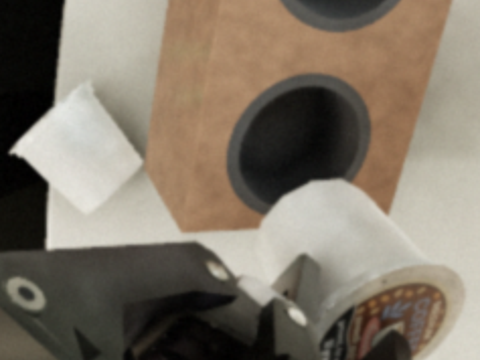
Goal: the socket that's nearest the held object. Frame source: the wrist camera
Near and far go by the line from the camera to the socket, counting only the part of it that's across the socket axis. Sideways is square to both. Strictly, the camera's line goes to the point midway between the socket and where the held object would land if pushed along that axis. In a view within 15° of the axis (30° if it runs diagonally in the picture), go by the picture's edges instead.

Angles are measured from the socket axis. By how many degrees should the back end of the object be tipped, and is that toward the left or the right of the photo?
6°, toward the right.
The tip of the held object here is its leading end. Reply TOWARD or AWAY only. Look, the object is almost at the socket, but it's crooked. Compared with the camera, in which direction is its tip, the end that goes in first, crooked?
TOWARD
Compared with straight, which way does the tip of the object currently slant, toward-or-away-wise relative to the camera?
Toward the camera
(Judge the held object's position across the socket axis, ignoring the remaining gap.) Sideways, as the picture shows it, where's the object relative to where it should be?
Too far left
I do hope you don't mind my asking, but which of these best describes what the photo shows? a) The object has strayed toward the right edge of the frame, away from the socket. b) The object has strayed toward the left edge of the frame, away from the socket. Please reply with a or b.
b
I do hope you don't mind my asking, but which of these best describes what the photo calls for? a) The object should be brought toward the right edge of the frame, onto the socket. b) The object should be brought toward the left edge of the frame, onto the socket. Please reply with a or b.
a
